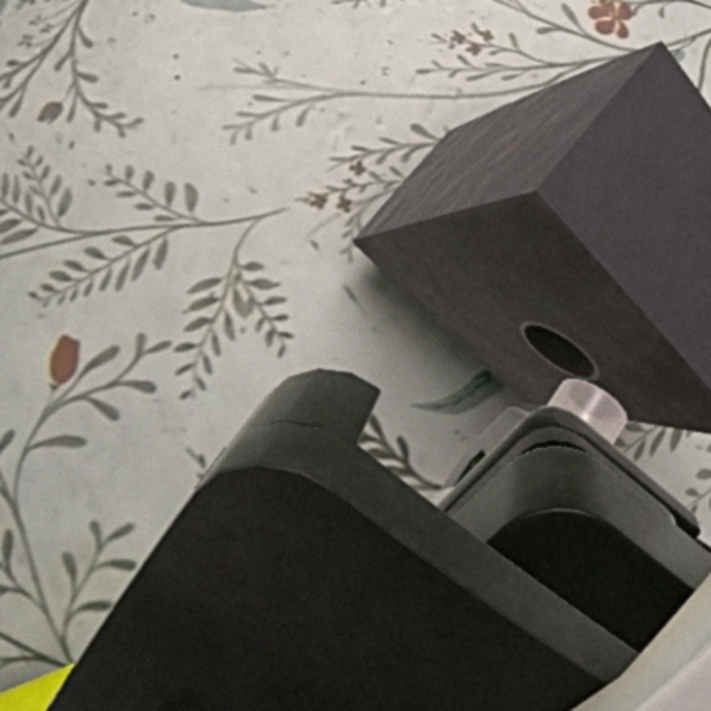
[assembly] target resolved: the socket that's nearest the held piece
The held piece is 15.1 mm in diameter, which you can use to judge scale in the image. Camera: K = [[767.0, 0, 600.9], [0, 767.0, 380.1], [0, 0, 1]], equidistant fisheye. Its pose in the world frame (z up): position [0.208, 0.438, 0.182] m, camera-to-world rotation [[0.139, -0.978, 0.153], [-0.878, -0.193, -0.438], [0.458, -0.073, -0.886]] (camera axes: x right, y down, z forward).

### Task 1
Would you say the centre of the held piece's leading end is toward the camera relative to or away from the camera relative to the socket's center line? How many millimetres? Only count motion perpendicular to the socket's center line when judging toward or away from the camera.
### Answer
5.2 mm away
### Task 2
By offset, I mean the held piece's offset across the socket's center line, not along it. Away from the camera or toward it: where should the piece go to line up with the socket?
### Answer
Toward it
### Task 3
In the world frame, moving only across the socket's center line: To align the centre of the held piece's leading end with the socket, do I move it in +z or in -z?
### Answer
+z
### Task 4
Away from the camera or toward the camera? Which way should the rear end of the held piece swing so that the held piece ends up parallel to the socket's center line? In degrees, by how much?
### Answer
5.9 degrees away
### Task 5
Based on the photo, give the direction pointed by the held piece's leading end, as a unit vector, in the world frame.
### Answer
[0.88, -0.47, -0.10]
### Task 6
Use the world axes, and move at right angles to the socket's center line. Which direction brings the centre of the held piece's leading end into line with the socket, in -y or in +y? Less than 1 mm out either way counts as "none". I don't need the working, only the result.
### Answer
+y
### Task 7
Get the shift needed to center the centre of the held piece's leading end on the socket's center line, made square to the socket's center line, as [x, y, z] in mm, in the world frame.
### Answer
[5.6, 11.1, 1.4]
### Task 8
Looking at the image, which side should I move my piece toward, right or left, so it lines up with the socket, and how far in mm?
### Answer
Left, 11.4 mm
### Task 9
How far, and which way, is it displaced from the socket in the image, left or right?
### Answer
11.4 mm right
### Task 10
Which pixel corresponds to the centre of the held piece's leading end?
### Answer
(594, 402)
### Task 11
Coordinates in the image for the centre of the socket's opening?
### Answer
(559, 351)
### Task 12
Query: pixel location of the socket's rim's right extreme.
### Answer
(594, 375)
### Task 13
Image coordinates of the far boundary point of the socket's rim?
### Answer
(553, 363)
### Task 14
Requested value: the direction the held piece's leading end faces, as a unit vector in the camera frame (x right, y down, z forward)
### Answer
[0.49, -0.76, 0.43]
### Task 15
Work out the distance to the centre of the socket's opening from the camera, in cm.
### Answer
15.0 cm
